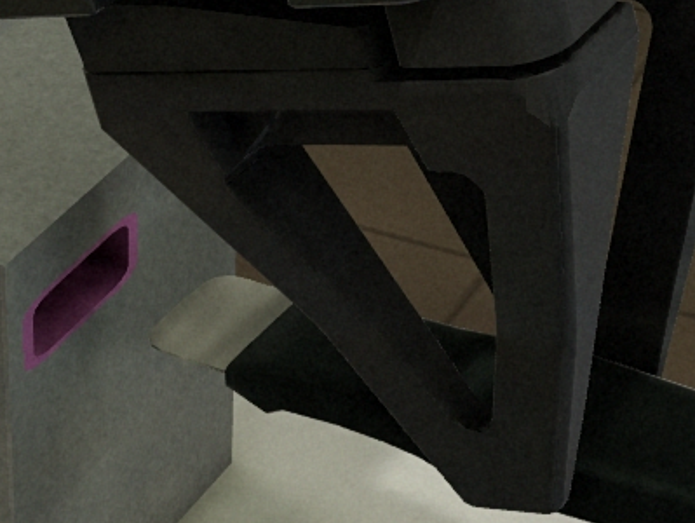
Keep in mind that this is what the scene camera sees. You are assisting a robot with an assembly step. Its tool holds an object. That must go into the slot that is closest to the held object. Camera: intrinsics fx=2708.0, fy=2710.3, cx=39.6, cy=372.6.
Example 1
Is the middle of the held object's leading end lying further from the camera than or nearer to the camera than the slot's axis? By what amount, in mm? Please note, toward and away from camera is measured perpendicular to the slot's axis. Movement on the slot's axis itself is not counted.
0.6 mm further

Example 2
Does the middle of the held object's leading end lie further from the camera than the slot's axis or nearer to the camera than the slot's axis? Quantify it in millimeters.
0.6 mm further

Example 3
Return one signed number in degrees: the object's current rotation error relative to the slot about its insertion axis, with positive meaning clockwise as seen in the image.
-2

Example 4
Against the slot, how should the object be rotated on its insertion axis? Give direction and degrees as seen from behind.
Clockwise 2°

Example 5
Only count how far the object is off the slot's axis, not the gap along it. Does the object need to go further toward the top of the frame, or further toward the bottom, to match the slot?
Further toward the bottom

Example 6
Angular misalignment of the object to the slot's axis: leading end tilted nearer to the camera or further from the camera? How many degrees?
6 degrees further

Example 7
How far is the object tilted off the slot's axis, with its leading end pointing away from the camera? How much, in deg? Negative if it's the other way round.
6
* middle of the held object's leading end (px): [177, 306]
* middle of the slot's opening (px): [82, 290]
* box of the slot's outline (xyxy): [32, 218, 128, 364]
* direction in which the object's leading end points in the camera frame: [-0.80, -0.28, 0.53]
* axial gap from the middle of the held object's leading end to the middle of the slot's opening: 15.3 mm
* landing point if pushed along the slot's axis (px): [87, 277]
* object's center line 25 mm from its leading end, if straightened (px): [329, 353]
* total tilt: 6 degrees
